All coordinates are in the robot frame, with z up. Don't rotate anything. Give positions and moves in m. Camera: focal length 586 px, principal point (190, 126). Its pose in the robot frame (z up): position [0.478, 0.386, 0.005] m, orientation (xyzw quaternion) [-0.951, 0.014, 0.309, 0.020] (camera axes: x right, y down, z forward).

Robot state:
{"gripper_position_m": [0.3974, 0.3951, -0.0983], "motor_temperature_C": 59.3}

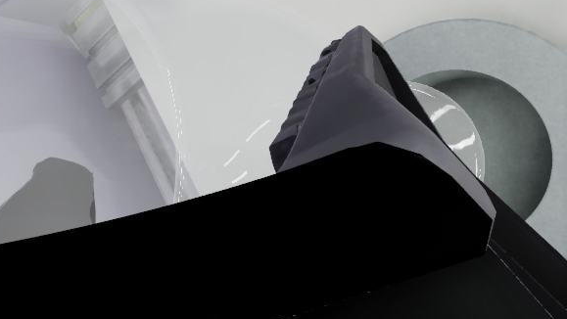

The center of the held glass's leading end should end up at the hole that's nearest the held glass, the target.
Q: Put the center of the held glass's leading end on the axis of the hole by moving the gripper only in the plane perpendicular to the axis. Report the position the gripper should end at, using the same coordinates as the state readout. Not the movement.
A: [0.4196, 0.3972, -0.0983]
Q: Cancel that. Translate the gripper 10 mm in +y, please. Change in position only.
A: [0.0000, 0.0100, 0.0000]
